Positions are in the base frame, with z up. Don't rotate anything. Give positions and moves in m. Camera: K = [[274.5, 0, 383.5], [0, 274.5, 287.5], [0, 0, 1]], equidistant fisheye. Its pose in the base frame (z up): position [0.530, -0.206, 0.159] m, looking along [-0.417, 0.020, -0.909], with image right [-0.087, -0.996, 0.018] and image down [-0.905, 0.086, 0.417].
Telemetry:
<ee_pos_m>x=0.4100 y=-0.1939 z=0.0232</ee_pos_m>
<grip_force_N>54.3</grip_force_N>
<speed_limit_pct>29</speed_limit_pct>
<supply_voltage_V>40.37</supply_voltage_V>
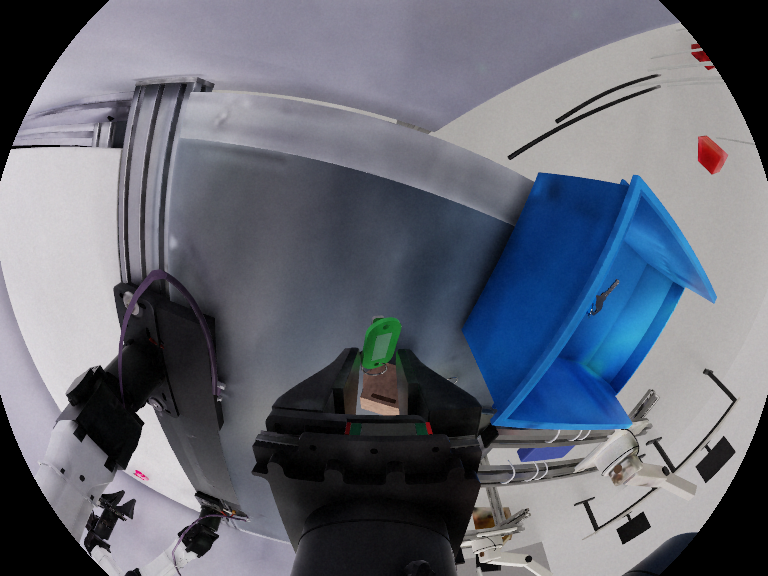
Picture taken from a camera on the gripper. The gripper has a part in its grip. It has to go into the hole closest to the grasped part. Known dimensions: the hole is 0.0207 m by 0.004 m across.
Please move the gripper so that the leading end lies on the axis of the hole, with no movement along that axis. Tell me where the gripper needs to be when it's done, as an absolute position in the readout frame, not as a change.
x=0.4079 y=-0.2016 z=0.0275
